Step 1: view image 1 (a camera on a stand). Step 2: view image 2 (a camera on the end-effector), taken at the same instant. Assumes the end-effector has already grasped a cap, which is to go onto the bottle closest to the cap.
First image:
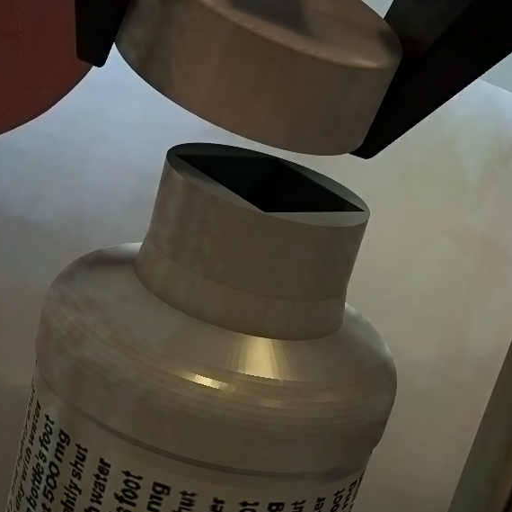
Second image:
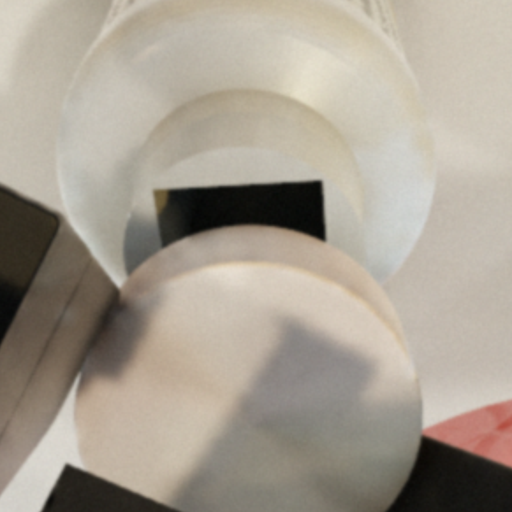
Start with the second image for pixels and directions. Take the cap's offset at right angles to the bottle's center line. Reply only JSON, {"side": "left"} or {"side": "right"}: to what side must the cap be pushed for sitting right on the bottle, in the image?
{"side": "left"}
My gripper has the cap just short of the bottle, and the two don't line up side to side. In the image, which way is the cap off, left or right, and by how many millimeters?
Right, 1.5 mm
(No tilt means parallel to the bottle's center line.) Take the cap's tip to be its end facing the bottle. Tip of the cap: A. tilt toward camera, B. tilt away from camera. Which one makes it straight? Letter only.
A
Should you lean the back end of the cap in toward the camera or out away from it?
away
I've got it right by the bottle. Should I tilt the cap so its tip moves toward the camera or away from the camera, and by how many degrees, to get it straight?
Tip toward the camera, 10.7°
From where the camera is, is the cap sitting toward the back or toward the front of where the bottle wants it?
back
